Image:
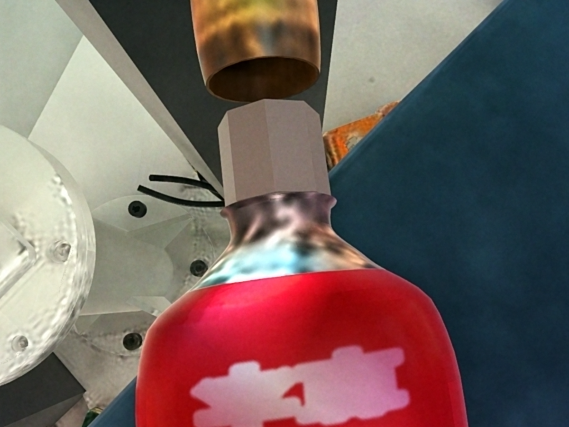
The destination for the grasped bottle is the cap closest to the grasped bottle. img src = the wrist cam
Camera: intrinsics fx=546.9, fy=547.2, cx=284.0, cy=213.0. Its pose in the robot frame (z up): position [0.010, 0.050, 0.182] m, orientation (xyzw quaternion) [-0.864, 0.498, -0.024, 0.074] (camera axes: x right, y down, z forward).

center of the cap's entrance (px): [263, 81]
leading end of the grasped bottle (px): [268, 120]
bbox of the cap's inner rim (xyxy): [209, 56, 316, 101]
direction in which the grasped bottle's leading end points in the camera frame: [-0.11, -0.97, 0.23]
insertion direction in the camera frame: [-0.12, -0.98, 0.16]
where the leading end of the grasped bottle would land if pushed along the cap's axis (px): [264, 86]

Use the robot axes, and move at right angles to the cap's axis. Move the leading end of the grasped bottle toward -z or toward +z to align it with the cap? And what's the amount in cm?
0.32 cm +z

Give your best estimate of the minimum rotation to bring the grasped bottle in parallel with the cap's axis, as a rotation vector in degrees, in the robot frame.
[3, -3, 0]

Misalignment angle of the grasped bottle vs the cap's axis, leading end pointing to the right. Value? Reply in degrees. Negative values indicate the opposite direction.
0

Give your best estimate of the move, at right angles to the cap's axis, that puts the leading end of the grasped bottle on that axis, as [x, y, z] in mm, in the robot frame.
[0.0, 0.1, 3.2]

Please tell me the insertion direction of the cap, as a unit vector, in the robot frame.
[0.80, 0.60, 0.00]

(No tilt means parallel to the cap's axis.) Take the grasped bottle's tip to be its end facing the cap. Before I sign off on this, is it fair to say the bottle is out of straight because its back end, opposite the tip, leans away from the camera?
No

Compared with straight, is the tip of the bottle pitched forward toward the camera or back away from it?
The tip is pitched back away from the camera.

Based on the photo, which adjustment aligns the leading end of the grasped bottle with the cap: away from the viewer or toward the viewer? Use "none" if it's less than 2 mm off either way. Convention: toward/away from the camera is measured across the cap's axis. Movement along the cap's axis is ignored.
toward
